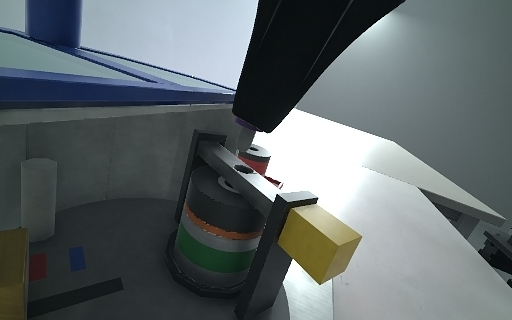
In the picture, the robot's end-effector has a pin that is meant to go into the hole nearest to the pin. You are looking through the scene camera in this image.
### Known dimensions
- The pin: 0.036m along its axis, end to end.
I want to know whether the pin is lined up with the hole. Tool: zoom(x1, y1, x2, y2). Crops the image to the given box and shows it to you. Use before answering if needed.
zoom(190, 100, 290, 200)
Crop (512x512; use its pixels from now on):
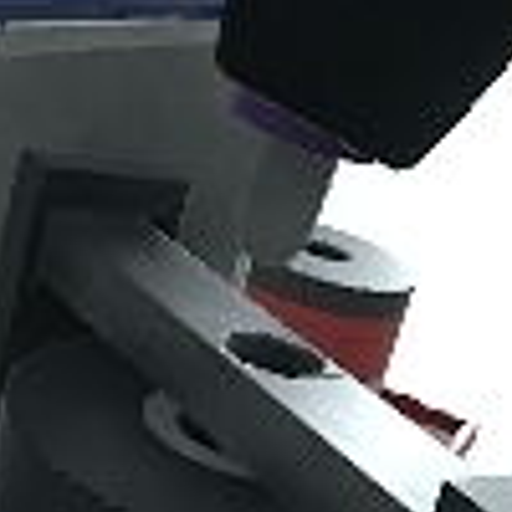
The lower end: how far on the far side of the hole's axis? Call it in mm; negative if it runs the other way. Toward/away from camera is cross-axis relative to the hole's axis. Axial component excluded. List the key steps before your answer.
Lower end at (262, 256), hole at (274, 354)
Gap along the axis ≈ 10.3 mm
Pushed straight in, it lands at (237, 342)
Its miss has a component of 0.4 px further from the camera
Scale that way ≈ 3.22 px/mm
Offset = 0.4 / 3.22 = 0.1 mm
=> 0.1
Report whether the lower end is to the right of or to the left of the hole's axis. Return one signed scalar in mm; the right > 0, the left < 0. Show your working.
Lower end at (262, 256), hole at (274, 354)
Gap along the axis ≈ 10.3 mm
Pushed straight in, it lands at (237, 342)
Its miss has a component of 39.0 px to the left
Scale that way ≈ 9.14 px/mm
Offset = 39.0 / 9.14 = 4.3 mm
=> -4.3
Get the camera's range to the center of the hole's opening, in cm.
13.7 cm
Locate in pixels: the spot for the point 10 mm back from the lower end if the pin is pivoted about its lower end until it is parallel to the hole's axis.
(288, 168)
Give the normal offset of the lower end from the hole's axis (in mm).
4.3 mm
